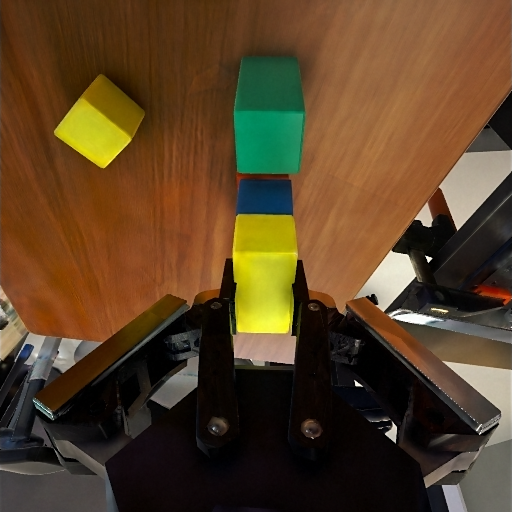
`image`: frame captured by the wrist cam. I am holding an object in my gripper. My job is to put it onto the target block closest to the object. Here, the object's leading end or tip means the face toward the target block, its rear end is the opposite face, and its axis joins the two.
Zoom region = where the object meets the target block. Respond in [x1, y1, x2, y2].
[220, 200, 380, 360]
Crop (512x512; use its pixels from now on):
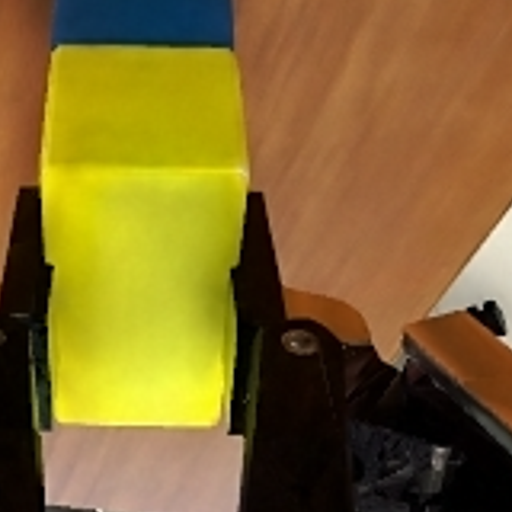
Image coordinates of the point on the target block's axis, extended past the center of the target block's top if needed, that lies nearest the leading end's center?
(139, 191)
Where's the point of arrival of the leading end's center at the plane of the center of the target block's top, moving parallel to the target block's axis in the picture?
(140, 167)
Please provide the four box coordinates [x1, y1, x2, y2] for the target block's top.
[47, 43, 237, 276]
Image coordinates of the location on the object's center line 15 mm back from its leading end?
(139, 247)
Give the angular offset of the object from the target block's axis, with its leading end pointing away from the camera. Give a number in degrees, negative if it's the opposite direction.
5.8
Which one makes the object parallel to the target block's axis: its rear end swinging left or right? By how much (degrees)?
0.1° left
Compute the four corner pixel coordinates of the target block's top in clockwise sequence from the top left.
(47, 43), (237, 45), (212, 276), (62, 274)
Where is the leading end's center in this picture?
(140, 184)
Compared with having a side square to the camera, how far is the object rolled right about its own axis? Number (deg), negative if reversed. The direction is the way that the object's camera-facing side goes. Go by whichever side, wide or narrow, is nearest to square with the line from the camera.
0.8
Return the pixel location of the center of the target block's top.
(139, 173)
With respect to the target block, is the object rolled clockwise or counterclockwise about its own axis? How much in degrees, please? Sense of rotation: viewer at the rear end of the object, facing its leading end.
0.4° clockwise
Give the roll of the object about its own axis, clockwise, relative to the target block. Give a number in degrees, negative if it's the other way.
0.4
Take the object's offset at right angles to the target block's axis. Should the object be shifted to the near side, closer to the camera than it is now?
No
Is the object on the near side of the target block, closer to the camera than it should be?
Yes
